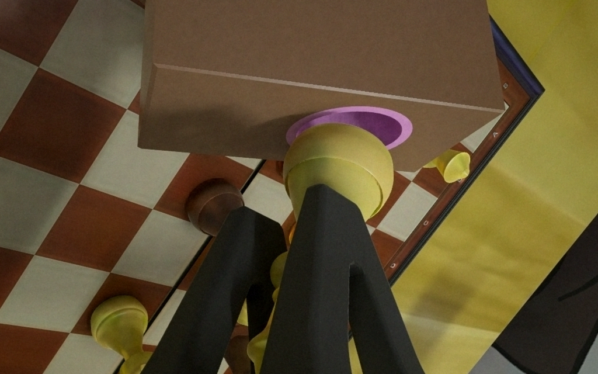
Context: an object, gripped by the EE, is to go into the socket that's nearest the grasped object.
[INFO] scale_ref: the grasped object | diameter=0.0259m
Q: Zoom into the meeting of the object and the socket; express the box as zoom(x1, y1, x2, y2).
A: zoom(240, 60, 440, 260)
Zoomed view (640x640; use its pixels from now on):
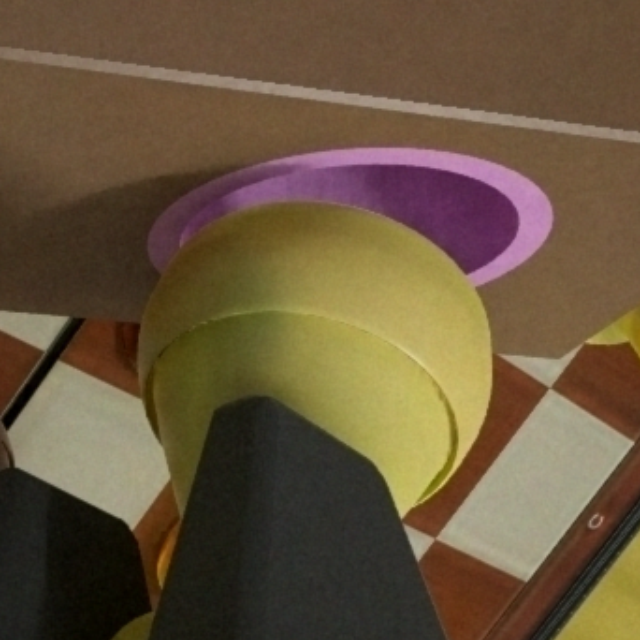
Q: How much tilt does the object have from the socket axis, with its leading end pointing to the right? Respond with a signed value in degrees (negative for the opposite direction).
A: 12
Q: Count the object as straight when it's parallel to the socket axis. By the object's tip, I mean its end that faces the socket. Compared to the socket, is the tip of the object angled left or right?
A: Right.
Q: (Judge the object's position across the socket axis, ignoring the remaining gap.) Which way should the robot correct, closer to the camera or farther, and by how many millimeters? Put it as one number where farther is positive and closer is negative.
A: +4.6 mm
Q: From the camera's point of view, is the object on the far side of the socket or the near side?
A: The near side
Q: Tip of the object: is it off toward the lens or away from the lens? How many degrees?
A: Away from the lens, 24°
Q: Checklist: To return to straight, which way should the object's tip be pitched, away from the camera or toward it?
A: The tip should be pitched 24° toward the camera.
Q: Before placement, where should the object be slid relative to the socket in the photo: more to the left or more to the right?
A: It should be slid more to the right.
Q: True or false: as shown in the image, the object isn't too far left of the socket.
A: False
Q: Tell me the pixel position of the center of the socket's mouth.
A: (348, 239)
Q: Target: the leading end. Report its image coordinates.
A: (324, 319)
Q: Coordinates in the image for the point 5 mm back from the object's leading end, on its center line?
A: (312, 367)
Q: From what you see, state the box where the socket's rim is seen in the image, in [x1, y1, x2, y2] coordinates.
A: [180, 164, 519, 303]
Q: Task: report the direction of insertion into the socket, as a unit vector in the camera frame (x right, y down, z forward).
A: [-0.04, -0.95, 0.32]
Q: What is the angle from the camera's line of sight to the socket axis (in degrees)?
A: 66°
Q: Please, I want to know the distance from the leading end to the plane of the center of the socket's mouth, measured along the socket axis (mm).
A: 8.3 mm
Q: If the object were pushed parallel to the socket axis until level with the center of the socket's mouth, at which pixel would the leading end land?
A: (317, 217)
